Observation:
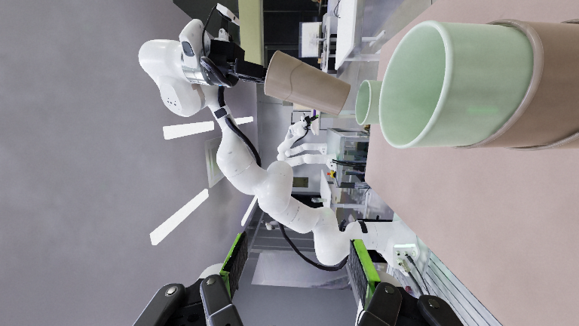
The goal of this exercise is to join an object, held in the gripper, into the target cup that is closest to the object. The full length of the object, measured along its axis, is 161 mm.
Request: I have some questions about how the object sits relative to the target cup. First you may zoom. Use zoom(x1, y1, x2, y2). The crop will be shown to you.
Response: zoom(260, 20, 420, 180)
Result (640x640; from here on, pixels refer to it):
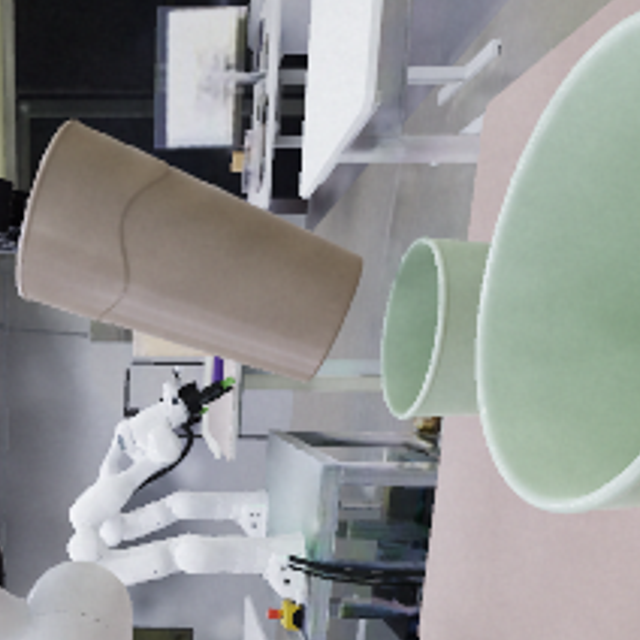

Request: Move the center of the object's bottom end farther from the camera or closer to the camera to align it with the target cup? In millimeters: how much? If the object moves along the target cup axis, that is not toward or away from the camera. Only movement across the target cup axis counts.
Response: Hard to tell from this view: somewhere between 7.0 mm closer and 14.0 mm farther. I'd look again from closer, or from another side.

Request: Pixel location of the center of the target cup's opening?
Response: [408, 331]

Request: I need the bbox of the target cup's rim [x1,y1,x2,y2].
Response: [383, 243, 438, 414]

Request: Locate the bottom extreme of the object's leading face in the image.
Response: [308, 383]

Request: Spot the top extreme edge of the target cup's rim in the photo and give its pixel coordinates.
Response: [419, 242]

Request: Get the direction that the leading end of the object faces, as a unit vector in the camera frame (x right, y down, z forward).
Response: [0.93, 0.36, -0.01]

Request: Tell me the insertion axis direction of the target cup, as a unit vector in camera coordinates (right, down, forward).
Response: [1.00, 0.03, -0.05]

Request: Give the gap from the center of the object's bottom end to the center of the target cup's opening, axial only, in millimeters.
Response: 37.1 mm

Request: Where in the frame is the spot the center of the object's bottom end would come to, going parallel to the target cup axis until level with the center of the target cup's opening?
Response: [407, 322]
